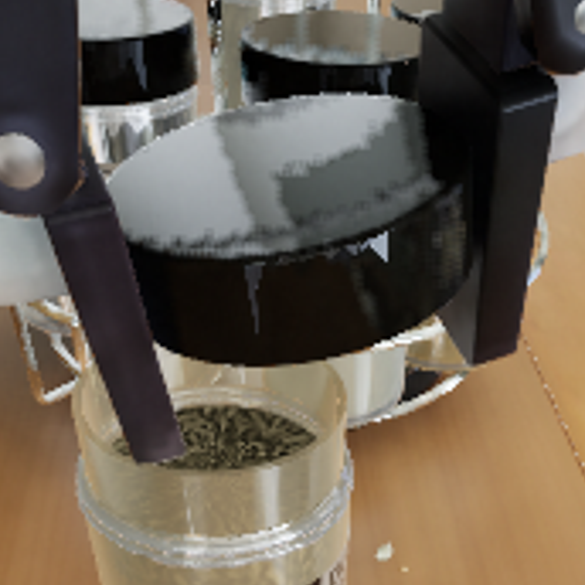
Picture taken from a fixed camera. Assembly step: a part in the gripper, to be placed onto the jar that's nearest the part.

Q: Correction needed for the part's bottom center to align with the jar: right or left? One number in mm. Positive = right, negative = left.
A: -13
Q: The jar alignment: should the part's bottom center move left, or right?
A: Left
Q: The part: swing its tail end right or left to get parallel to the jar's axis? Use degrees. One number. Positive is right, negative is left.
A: 11
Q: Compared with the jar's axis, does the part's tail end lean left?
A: Yes
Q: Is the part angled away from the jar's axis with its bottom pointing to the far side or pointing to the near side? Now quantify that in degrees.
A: Far side, 1°
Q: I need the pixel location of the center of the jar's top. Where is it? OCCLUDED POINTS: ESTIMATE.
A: (211, 393)
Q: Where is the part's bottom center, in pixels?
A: (299, 268)
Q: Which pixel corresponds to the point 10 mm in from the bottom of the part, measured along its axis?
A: (285, 187)
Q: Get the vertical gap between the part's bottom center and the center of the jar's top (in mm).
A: 19 mm
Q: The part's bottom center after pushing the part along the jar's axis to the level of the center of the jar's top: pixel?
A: (298, 399)
